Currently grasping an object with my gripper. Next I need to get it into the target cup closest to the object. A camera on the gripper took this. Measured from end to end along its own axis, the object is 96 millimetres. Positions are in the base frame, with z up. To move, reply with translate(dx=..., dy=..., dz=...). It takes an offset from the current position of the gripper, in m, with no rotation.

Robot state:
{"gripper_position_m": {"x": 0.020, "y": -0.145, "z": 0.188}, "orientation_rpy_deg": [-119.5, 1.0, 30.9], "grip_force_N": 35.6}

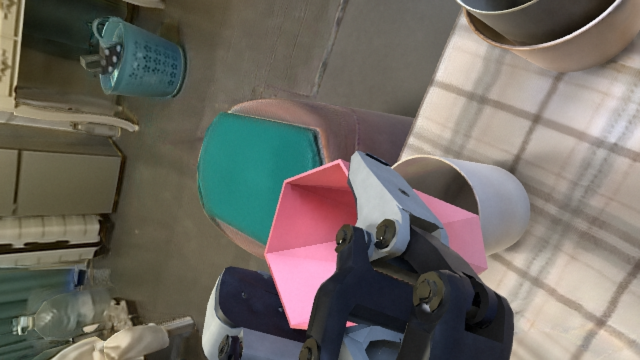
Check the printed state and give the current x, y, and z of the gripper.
{"x": 0.020, "y": -0.145, "z": 0.188}
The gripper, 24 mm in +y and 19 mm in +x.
translate(dx=0.019, dy=0.024, dz=0.000)
